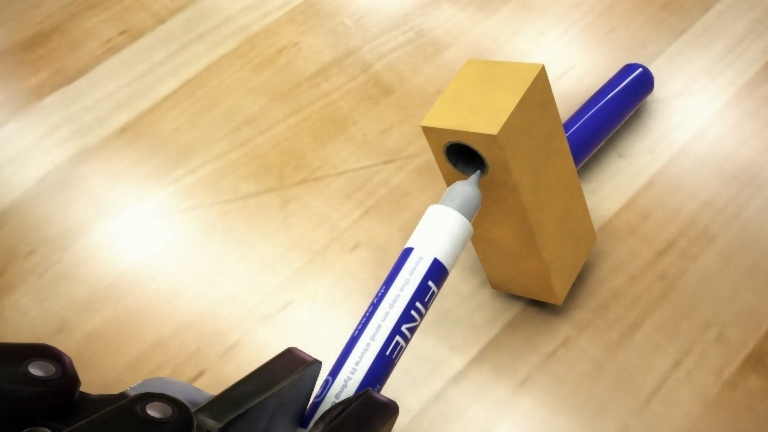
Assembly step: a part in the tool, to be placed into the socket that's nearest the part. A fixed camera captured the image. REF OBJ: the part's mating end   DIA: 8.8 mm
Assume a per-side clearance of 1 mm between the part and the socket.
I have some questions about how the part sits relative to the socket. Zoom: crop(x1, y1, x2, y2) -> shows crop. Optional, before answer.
crop(360, 100, 550, 290)
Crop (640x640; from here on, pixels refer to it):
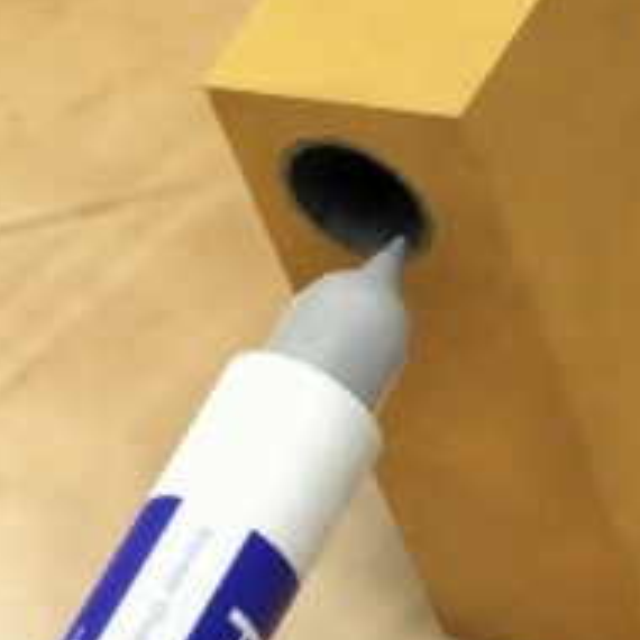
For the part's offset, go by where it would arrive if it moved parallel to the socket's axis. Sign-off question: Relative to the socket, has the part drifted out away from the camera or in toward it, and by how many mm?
In toward the camera, 1.6 mm
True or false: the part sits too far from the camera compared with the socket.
False
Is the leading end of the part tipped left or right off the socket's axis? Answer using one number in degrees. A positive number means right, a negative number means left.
-3
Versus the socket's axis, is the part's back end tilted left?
No
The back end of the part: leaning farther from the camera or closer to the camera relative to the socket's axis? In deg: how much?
5° farther
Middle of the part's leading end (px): (402, 240)
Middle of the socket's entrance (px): (355, 201)
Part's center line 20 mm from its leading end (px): (268, 466)
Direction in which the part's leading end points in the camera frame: [0.49, -0.77, 0.40]
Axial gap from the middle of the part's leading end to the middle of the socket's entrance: 1.7 mm
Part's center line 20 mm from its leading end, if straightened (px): (263, 449)
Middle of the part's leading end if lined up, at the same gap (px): (344, 217)
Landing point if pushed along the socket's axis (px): (413, 223)
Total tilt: 6°
